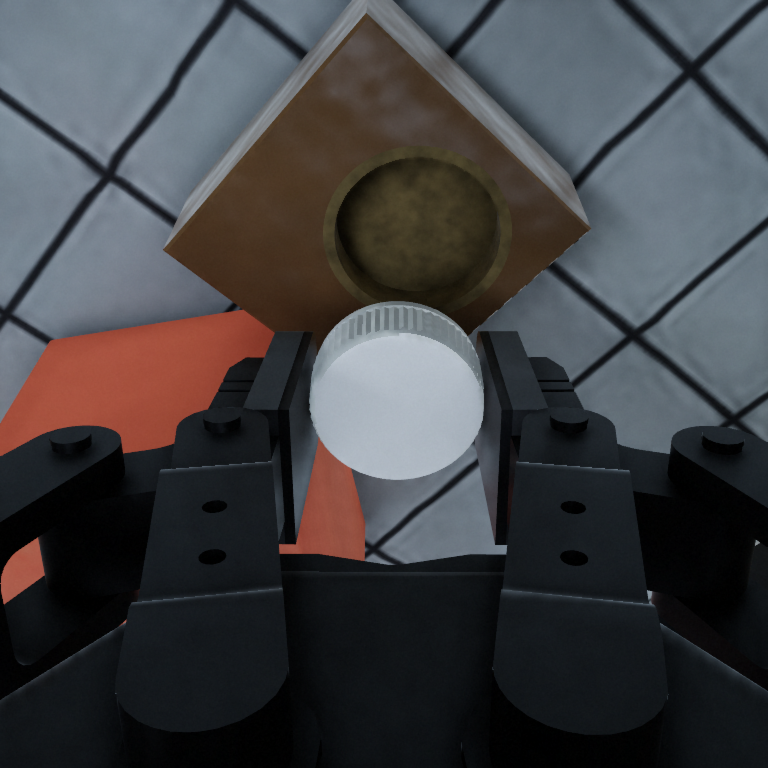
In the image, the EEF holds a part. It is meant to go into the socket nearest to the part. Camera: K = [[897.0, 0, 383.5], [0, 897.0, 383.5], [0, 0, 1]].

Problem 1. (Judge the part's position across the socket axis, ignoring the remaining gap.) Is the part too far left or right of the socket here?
left

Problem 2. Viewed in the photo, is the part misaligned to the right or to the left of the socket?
Left

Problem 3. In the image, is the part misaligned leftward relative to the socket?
Yes

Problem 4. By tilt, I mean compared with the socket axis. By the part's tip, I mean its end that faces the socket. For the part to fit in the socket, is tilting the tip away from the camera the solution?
No

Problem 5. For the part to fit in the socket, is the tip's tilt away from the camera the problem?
Yes

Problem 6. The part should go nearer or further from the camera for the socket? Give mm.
Nearer, 17 mm.

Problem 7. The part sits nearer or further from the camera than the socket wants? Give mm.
Further, 17 mm.
